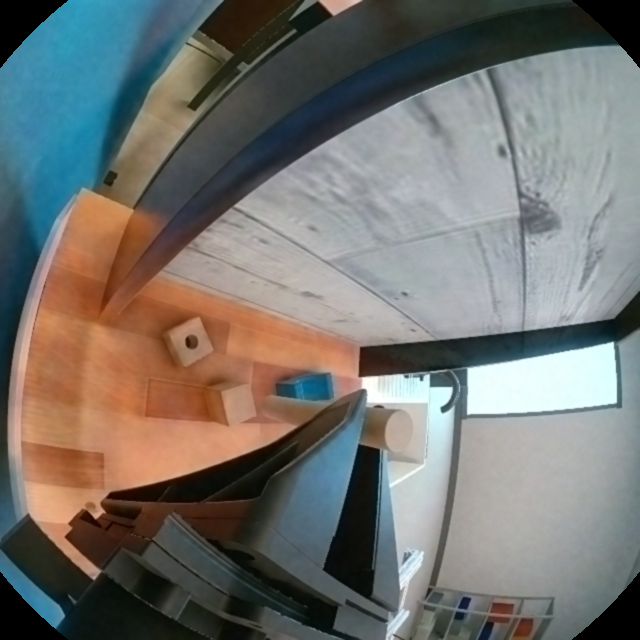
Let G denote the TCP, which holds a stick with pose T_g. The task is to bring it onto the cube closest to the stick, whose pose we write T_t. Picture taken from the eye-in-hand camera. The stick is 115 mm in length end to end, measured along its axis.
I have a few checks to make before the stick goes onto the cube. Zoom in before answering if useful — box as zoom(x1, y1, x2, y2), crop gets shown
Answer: zoom(210, 320, 380, 490)
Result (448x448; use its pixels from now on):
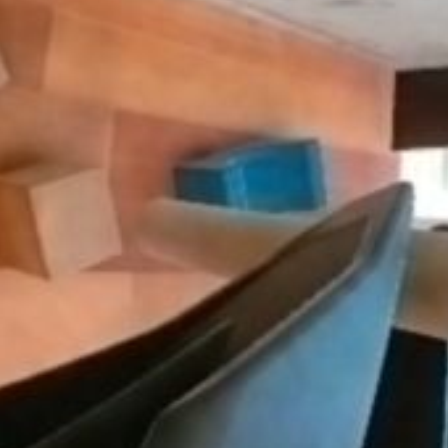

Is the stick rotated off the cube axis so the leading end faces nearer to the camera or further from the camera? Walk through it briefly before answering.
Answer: If it were straight, the stick would be seen about 41° from end-on
It's seen about 23° from end-on
Its rear end leans 41 - 23 = 18° nearer to the camera, so its leading end points further from the camera
=> Further

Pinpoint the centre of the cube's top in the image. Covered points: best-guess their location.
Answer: [78, 222]

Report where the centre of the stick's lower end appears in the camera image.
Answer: [160, 227]

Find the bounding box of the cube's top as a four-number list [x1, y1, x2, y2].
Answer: [28, 163, 123, 283]

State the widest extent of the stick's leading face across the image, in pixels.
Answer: 58

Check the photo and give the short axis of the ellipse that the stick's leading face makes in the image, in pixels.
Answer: 54

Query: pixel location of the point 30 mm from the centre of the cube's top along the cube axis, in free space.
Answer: [141, 234]

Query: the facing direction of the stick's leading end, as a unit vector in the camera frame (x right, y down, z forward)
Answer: [-0.54, 0.20, 0.82]

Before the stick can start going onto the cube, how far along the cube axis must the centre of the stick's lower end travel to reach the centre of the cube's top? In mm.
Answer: 37.5 mm

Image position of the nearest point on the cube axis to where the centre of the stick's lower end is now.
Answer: [159, 237]

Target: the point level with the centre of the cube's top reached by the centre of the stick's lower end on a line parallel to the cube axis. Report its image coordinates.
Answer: [79, 213]

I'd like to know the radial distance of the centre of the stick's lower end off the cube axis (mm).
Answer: 2.6
